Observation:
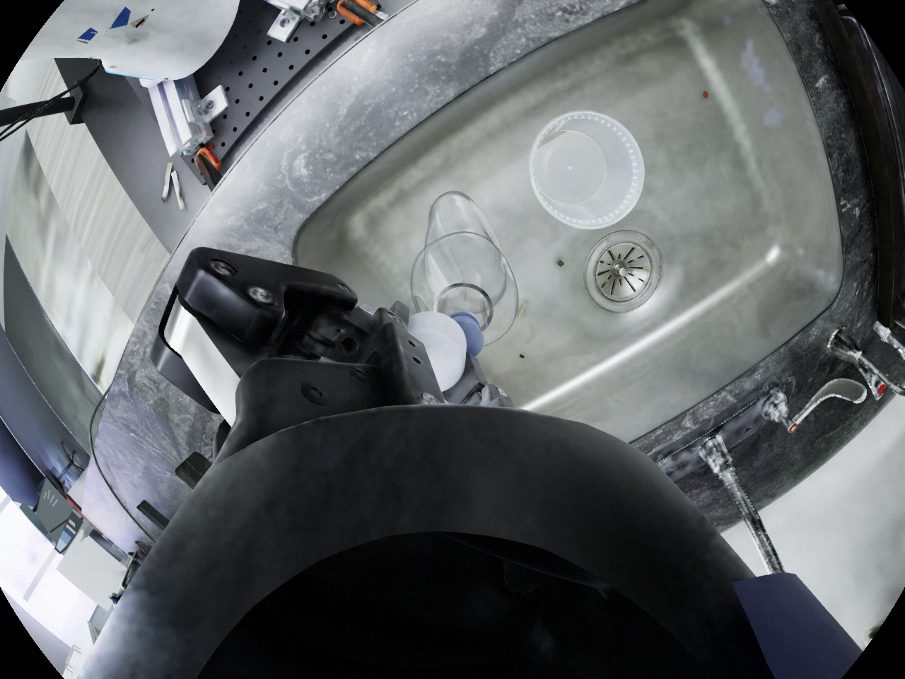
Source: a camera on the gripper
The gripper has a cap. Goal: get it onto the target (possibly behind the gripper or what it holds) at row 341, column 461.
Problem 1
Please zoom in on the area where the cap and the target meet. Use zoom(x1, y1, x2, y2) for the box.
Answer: zoom(350, 220, 540, 410)
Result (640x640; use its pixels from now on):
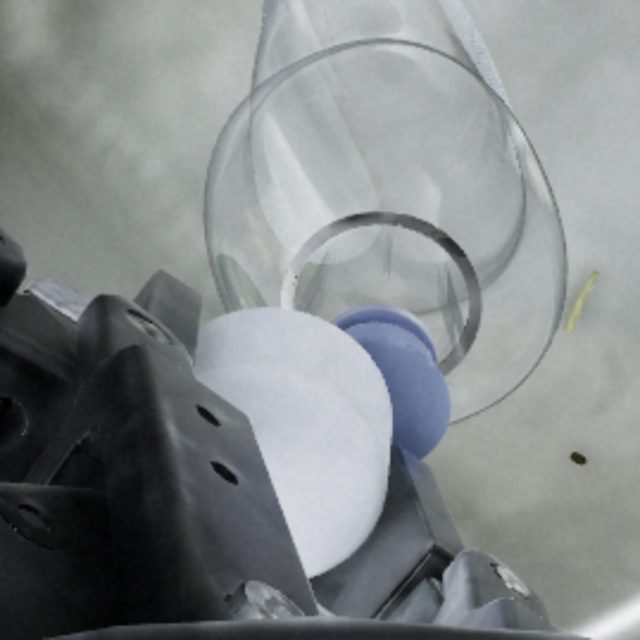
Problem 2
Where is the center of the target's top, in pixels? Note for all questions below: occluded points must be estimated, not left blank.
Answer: (373, 409)
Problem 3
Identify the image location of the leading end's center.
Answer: (273, 416)
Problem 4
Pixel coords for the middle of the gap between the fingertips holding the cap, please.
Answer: (262, 428)
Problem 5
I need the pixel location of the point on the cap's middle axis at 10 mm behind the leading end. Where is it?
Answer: (264, 453)
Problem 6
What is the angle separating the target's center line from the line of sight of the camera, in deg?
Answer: 29
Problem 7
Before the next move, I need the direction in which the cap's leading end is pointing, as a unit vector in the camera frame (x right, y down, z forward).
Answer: [0.06, -0.46, 0.89]
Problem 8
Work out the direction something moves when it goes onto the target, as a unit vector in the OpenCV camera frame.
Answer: [0.06, -0.48, 0.88]
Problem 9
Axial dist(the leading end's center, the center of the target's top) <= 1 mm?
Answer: yes
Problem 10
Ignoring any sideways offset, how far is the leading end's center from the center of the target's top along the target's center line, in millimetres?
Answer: 1 mm
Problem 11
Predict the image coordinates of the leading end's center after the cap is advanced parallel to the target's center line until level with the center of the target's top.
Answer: (273, 412)
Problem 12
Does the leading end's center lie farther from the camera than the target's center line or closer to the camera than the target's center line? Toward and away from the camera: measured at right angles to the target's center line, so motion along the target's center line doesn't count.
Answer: farther
